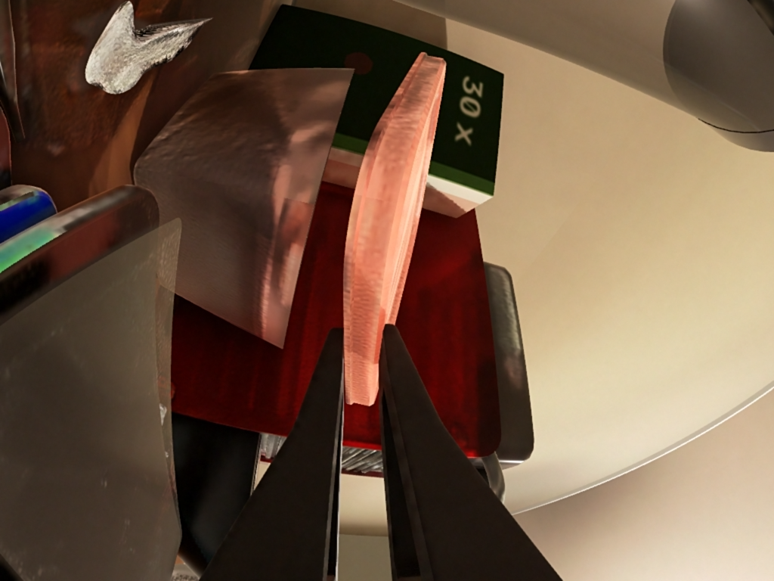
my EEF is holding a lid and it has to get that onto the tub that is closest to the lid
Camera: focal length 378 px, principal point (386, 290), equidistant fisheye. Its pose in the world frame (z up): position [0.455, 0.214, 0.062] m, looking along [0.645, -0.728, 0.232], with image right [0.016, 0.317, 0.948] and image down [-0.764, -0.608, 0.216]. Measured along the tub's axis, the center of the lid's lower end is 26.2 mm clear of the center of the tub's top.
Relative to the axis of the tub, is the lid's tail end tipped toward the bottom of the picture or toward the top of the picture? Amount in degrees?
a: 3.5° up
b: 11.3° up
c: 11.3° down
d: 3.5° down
a
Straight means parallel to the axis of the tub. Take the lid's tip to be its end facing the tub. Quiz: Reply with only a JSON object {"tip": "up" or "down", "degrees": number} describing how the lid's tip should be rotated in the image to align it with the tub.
{"tip": "up", "degrees": 3.5}
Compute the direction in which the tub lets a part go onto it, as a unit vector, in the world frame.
[0.00, 0.00, -1.00]
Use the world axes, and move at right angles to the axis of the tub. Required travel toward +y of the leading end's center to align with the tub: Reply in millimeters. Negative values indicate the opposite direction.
-17.8
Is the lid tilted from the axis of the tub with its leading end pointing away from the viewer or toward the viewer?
away
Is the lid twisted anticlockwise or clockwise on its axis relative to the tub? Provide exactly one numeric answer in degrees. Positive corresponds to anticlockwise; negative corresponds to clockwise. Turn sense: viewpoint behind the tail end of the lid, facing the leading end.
-3.1
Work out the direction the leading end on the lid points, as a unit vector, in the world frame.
[0.19, -0.23, -0.95]
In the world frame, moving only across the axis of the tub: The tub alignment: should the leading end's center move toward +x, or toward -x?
+x
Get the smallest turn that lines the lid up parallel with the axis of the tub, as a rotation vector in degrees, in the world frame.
[13, 11, 0]
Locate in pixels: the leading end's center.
(387, 222)
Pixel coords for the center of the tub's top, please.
(315, 205)
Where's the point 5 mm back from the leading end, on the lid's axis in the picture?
(401, 225)
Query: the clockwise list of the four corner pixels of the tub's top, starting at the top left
(359, 55), (280, 363), (315, 206), (314, 204)
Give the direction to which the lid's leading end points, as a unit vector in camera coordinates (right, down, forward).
[-0.97, -0.21, 0.07]
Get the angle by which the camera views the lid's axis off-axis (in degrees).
84.0
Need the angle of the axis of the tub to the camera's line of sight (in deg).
89.8
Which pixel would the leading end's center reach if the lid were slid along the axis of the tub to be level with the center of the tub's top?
(315, 204)
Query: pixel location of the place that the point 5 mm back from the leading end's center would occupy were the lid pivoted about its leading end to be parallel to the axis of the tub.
(401, 226)
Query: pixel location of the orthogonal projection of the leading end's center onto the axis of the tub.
(375, 221)
